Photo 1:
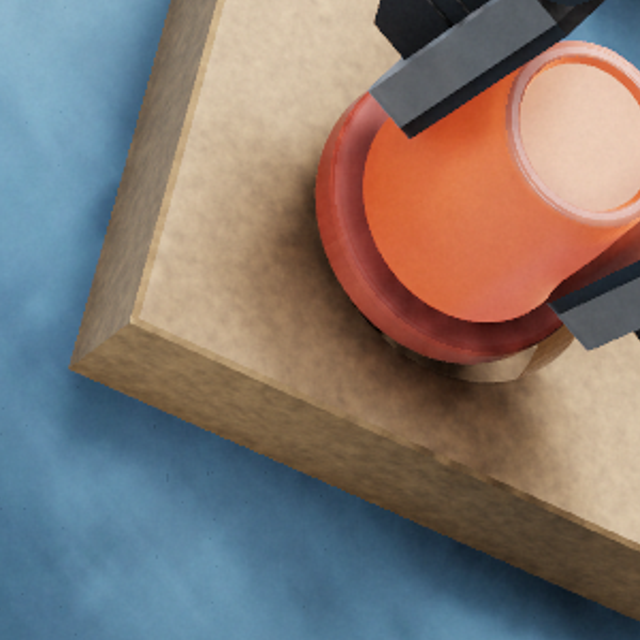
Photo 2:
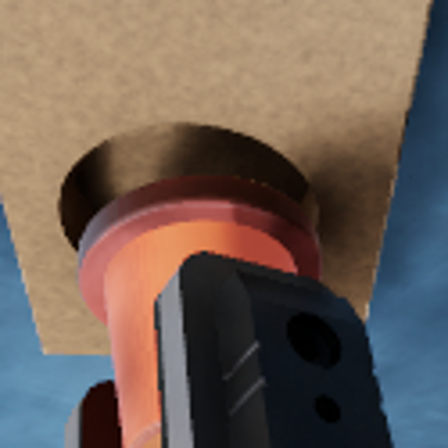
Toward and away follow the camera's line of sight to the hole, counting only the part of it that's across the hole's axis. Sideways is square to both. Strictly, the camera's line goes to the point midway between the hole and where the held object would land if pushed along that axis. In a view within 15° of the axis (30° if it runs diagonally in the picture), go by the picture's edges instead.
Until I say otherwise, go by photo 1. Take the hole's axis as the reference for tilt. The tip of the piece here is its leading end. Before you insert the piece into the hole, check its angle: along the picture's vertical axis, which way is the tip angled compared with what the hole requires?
Up
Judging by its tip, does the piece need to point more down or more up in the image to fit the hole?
down
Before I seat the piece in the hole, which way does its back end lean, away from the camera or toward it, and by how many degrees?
Toward the camera, by 5 degrees.
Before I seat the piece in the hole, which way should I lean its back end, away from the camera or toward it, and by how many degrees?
Away from the camera, by 5 degrees.
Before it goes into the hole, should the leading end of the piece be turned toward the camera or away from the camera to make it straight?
toward
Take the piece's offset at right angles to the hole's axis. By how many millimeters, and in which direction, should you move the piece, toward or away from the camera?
3.3 mm away from the camera
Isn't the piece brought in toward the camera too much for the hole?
Yes
